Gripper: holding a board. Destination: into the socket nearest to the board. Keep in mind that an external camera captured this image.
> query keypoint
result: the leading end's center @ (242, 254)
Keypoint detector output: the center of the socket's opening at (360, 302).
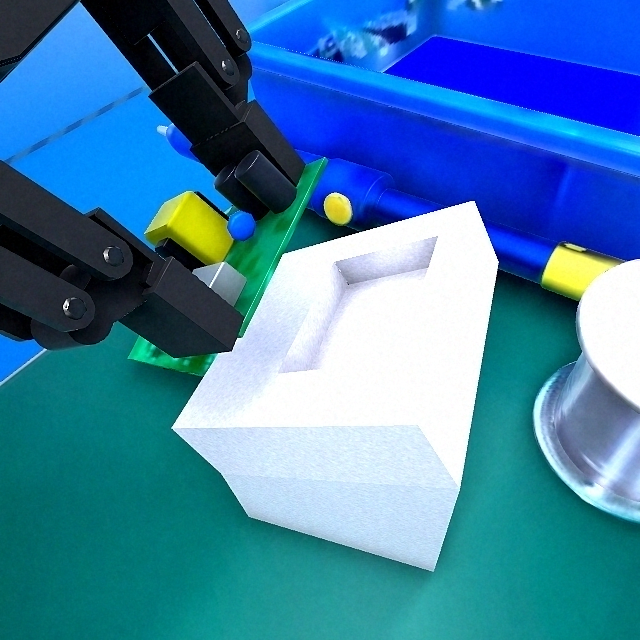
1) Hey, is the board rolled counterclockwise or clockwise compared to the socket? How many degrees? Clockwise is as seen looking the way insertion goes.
Clockwise, 11°
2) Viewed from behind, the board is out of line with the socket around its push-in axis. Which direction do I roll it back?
Counterclockwise
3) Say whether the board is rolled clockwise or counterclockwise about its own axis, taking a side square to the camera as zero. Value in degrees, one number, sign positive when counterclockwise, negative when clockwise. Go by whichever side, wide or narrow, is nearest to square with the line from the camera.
28
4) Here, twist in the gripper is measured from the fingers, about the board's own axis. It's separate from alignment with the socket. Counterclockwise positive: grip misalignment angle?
-9°
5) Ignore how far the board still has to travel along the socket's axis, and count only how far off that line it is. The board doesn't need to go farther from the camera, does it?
Yes, it does.
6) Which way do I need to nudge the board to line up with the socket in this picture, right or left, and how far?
Right, 18.4 mm
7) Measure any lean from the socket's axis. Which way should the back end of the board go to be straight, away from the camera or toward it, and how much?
Away from the camera, 4 degrees.
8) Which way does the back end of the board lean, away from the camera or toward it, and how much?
Toward the camera, 4 degrees.
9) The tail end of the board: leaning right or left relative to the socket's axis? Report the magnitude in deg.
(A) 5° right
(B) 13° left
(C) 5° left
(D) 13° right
B
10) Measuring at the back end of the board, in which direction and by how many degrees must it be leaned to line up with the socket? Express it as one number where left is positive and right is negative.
-13°
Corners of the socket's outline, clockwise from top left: (334, 261), (438, 235), (399, 361), (277, 373)
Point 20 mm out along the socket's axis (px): (326, 247)
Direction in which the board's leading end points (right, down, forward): [0.64, 0.53, 0.55]
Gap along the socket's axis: 33.7 mm
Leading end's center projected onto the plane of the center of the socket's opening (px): (312, 348)
